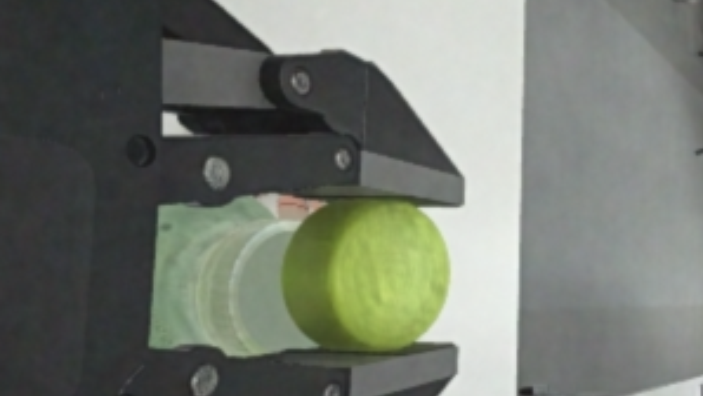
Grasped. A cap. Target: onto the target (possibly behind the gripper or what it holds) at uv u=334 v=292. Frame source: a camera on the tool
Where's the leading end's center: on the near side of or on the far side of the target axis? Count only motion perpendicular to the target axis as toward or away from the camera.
Near side

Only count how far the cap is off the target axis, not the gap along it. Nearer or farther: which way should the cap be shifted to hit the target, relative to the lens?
Farther

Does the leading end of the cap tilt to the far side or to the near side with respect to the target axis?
Far side

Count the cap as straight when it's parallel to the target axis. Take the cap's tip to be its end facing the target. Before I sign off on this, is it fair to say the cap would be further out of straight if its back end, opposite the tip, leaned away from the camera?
No

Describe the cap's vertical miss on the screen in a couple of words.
Too far up

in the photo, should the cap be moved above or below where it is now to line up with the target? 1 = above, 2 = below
2

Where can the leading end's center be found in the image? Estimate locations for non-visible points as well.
(354, 274)

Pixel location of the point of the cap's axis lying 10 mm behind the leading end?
(391, 274)

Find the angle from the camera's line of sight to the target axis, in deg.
48 degrees

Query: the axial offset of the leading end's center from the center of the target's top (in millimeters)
6.5 mm

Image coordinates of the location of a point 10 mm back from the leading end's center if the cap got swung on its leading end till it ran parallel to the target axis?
(397, 273)

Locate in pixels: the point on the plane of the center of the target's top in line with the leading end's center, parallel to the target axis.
(327, 275)
